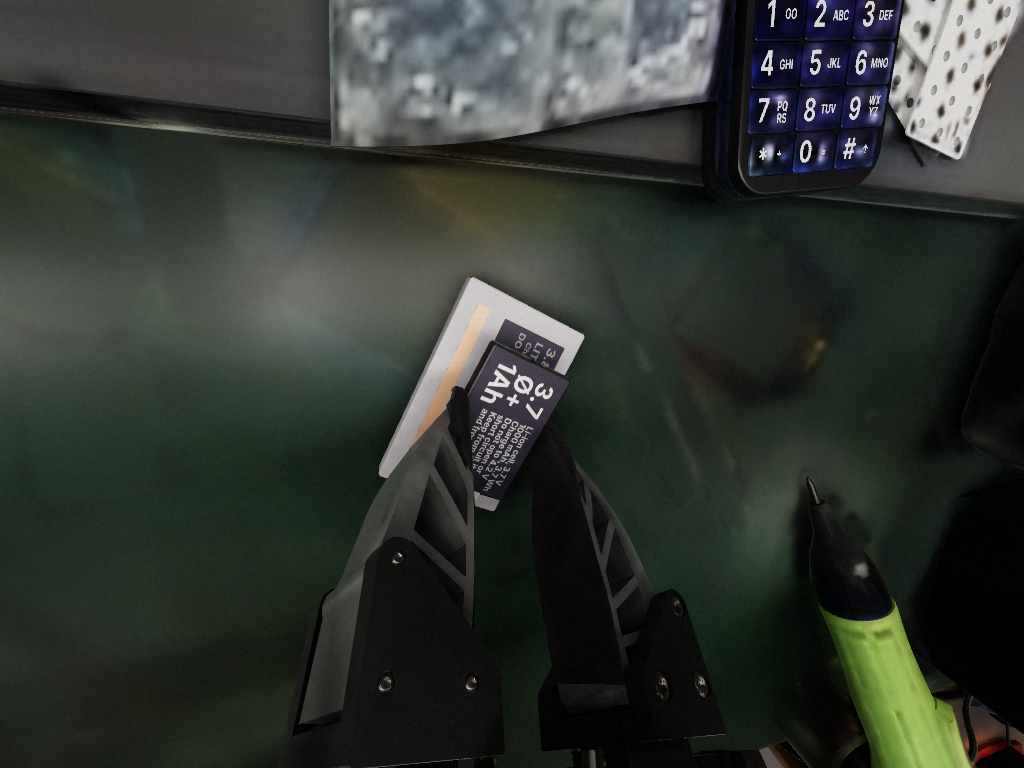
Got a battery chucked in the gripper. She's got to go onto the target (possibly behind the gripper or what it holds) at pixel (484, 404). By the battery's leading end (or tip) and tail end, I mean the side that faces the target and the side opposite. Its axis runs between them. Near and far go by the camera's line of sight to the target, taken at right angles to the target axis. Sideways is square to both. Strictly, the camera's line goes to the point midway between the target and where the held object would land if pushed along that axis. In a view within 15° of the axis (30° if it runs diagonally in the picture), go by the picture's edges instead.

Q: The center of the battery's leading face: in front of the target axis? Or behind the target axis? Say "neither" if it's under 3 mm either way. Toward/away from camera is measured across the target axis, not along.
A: neither
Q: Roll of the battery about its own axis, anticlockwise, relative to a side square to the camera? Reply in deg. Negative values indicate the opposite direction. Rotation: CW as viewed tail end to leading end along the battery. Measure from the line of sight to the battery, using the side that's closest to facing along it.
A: +31
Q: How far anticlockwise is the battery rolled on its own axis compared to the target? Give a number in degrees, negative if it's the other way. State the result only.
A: -1
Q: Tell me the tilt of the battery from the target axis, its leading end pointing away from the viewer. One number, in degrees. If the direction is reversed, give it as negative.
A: -7
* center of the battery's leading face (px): (494, 422)
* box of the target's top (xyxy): [376, 274, 587, 513]
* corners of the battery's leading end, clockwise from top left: (490, 338), (566, 375), (497, 494), (419, 471)
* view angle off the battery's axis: 31 degrees
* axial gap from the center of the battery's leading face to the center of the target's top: 19.1 mm
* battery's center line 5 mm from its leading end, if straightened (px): (497, 427)
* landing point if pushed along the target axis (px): (484, 405)
